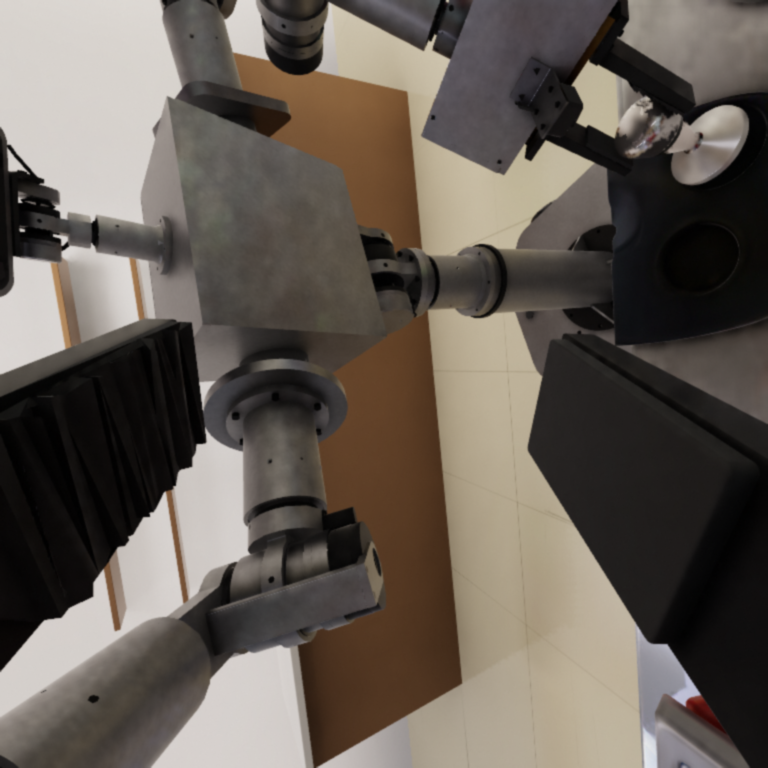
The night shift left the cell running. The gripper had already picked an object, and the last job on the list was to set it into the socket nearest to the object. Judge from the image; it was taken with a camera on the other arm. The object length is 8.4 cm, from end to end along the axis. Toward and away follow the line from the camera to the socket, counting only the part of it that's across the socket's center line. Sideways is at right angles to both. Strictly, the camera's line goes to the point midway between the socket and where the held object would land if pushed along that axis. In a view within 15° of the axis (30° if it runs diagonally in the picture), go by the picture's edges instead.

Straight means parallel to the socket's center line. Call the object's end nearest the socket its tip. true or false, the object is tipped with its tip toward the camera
true

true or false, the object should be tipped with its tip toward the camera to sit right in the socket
false

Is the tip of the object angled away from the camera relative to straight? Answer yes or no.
no
